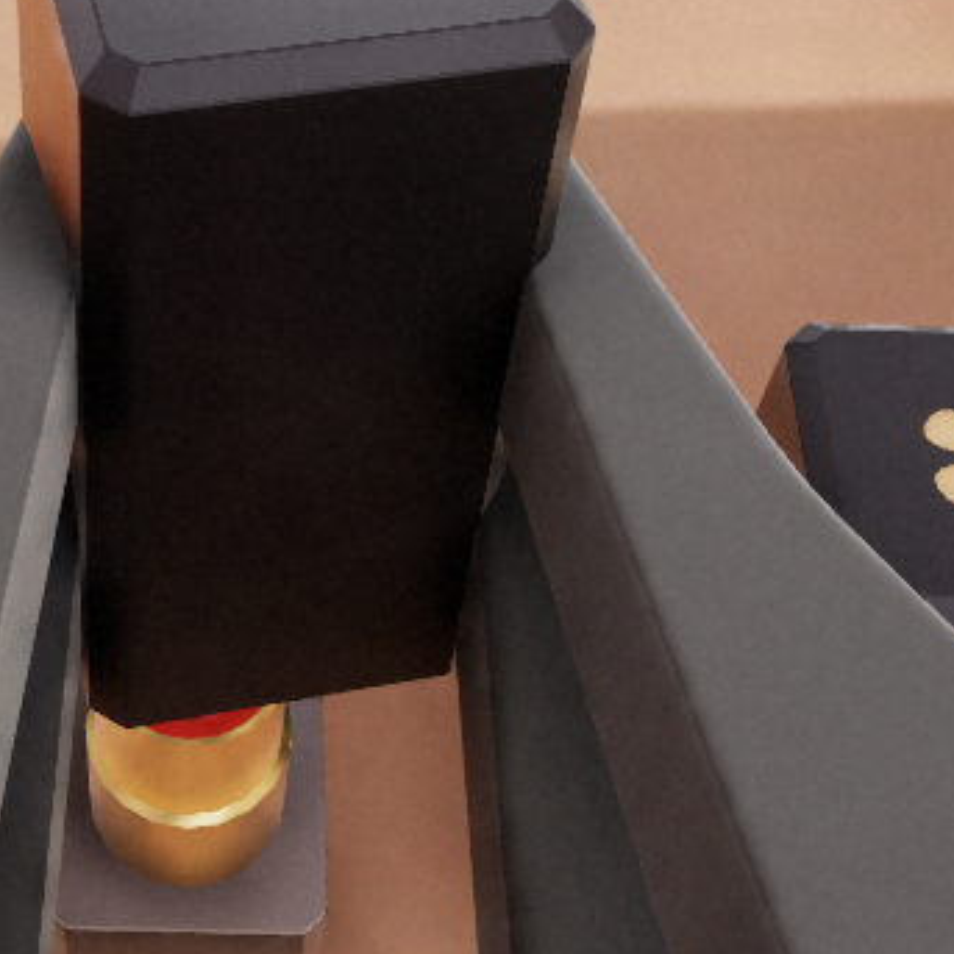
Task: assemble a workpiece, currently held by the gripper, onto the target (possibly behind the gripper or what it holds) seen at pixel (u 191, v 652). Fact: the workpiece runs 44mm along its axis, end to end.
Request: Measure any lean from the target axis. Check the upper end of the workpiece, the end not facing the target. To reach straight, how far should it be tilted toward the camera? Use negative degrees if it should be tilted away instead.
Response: 7.8°
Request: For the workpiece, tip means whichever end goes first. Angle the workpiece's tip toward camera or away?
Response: away
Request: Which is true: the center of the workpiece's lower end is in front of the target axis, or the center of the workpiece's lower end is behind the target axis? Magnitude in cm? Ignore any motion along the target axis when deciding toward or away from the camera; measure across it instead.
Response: in front, 0.48 cm
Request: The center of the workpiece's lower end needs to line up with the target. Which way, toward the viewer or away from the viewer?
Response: away
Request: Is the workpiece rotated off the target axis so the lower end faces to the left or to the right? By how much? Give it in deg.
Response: left, 0.3 degrees
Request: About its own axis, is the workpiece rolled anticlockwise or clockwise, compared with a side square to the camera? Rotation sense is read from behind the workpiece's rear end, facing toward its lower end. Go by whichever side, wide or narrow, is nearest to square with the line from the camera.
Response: anticlockwise
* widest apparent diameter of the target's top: 200 px
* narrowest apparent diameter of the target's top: 180 px
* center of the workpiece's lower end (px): (244, 543)
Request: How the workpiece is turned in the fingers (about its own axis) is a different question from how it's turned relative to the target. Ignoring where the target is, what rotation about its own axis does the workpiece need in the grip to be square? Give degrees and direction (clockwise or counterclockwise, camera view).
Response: 12.7° clockwise
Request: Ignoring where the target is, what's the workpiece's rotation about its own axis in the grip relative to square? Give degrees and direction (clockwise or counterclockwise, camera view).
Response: 12.7° counterclockwise
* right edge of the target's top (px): (291, 657)
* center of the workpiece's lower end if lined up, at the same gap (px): (196, 466)
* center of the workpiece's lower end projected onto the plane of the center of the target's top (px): (232, 722)
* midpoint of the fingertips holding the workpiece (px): (278, 182)
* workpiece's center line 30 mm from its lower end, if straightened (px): (266, 214)
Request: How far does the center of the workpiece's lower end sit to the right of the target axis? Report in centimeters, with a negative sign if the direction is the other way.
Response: 0.29
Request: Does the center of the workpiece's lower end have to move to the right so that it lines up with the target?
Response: no
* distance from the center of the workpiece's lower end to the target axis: 0.56 cm
